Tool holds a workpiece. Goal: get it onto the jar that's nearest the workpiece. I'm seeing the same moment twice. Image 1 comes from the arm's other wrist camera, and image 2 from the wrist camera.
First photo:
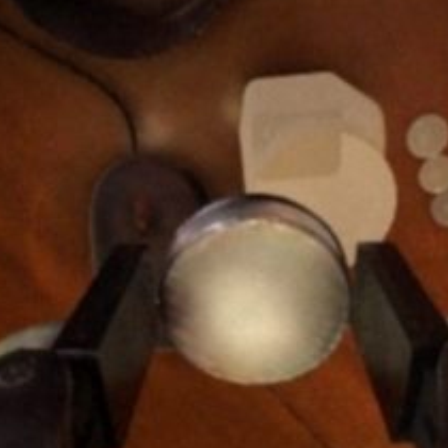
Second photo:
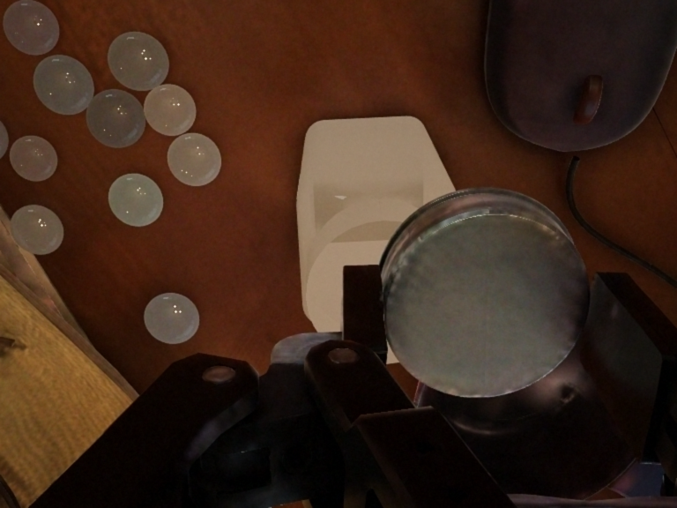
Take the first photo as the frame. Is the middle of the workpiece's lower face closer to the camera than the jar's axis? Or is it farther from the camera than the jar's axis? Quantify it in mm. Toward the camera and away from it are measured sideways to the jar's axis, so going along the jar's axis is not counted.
farther, 8.8 mm
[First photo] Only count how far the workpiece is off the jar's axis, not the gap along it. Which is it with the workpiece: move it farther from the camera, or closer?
Move it closer to the camera, 8.8 mm.
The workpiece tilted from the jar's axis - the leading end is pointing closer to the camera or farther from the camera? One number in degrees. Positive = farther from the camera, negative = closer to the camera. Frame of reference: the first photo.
1
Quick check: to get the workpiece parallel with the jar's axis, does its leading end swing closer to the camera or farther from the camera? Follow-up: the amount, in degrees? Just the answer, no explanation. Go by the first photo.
closer, 1°
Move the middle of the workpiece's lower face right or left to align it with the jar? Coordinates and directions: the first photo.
right
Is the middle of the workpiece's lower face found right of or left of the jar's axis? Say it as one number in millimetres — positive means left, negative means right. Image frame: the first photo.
19.5
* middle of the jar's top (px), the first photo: (324, 208)
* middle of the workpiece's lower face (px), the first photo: (255, 283)
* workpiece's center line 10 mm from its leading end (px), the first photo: (255, 304)
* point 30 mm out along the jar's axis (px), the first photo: (342, 258)
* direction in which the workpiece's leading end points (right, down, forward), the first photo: [-0.01, -0.48, 0.88]
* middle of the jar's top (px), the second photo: (383, 295)
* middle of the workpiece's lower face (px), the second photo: (476, 284)
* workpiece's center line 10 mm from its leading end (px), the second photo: (485, 306)
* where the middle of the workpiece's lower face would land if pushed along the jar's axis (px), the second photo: (462, 251)
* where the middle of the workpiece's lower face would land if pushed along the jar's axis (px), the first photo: (255, 250)
